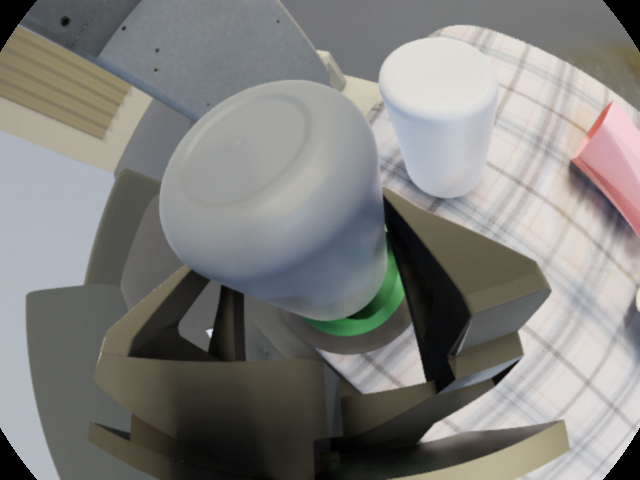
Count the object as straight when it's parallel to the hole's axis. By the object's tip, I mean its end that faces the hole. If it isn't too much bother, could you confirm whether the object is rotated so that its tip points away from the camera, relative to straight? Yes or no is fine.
Yes
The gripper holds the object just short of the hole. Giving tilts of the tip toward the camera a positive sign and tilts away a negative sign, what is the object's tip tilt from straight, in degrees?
-9°
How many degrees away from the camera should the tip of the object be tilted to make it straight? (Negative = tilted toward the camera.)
-9°
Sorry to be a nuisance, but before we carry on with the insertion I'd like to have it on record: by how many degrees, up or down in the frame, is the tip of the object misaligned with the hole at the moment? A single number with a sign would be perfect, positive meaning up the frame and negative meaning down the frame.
-13°
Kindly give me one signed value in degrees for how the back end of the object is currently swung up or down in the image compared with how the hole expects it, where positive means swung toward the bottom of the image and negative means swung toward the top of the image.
-13°
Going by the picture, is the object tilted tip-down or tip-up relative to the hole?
tip-down
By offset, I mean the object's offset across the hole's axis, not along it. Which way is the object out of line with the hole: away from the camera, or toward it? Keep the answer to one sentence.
It is out of line away from the camera.
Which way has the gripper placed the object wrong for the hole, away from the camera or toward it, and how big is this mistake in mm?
Away from the camera, 3.3 mm.
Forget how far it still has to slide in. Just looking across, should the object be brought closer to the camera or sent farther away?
closer
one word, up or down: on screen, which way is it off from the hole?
up
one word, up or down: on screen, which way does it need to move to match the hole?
down
